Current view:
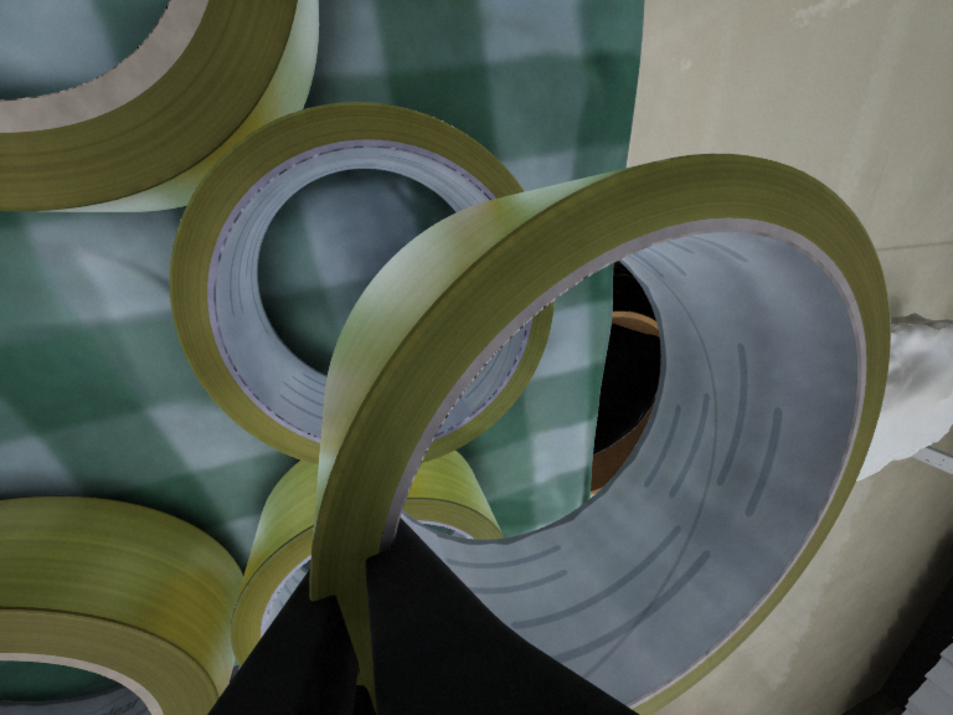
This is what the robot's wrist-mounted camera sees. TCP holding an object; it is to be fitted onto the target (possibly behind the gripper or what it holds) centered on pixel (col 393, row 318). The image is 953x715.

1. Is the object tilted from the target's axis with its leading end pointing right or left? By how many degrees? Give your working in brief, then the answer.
Leading end at [531, 403]
30 mm back along its center line: [619, 479]
If it were straight, that would be at [613, 488]
The difference has a component of 4.7 px right
At about 5.32 px/mm, that's 4.7 / 5.32 = 0.9 mm
Its back end leans asin(0.9 / 30) = 2° that way, so its leading end points left
So: left, 2 degrees
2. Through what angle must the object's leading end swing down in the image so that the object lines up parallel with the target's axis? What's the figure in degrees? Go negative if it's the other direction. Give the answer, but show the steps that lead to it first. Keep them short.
Leading end at [531, 403]
30 mm back along its center line: [619, 479]
If it were straight, that would be at [613, 488]
The difference has a component of 7.6 px up in the image
At about 5.02 px/mm, that's 7.6 / 5.02 = 1.5 mm
Its back end leans asin(1.5 / 30) = 3° that way, so its leading end points down in the image
So: -3
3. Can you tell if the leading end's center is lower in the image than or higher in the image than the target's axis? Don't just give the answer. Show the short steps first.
Leading end at [531, 403], target at [393, 318]
Gap along the axis ≈ 21.2 mm
Pushed straight on, it lands at [499, 369]
Its miss has a component of 62.4 px down in the image
Scale that way ≈ 3.54 px/mm
Offset = 62.4 / 3.54 = 17.6 mm
So: lower
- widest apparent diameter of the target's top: 389 px
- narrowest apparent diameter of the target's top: 365 px
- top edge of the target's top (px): [374, 99]
